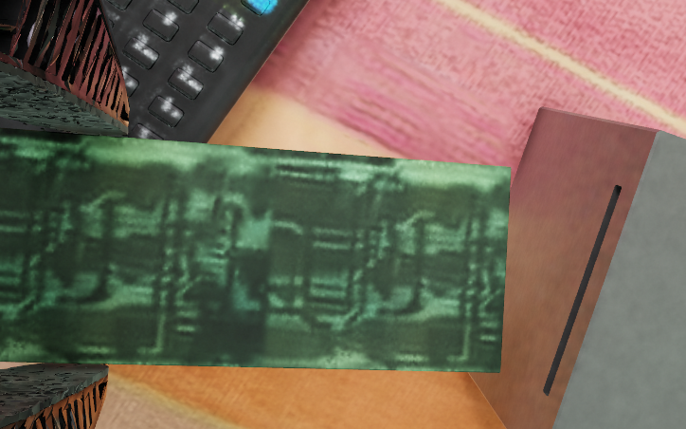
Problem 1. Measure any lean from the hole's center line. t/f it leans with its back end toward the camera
true

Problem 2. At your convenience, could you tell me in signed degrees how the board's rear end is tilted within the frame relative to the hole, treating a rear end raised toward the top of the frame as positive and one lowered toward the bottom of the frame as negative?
-14°

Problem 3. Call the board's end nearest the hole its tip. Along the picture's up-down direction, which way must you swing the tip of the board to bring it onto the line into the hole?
Downward

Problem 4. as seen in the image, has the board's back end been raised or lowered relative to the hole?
it's been lowered.

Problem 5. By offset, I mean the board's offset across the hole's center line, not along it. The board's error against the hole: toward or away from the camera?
Away

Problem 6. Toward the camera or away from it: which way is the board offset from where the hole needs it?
Away

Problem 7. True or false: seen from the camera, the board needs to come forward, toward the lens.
True
